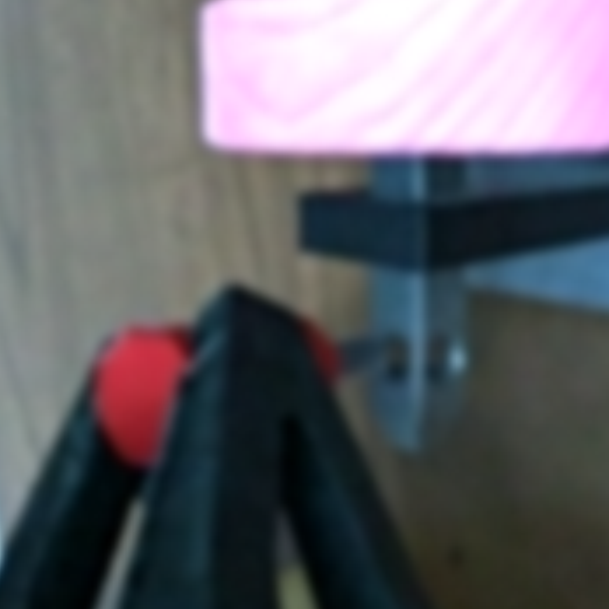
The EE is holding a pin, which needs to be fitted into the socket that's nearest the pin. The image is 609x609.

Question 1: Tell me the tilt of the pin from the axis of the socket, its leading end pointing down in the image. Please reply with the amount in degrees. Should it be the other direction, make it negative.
0
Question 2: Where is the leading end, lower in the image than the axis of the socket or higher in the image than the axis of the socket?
Higher
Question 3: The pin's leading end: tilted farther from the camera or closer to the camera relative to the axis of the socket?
Farther
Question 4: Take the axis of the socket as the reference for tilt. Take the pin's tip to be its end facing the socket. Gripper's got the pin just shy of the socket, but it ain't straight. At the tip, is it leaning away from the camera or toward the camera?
Away
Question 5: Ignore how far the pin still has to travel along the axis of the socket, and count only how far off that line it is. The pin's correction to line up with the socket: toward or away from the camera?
Away
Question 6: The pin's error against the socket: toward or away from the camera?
Toward
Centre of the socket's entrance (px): [394, 357]
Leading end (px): [383, 350]
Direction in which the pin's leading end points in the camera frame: [0.53, 0.02, 0.85]
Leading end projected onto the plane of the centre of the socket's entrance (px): [405, 345]
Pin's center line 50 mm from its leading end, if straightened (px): [93, 415]
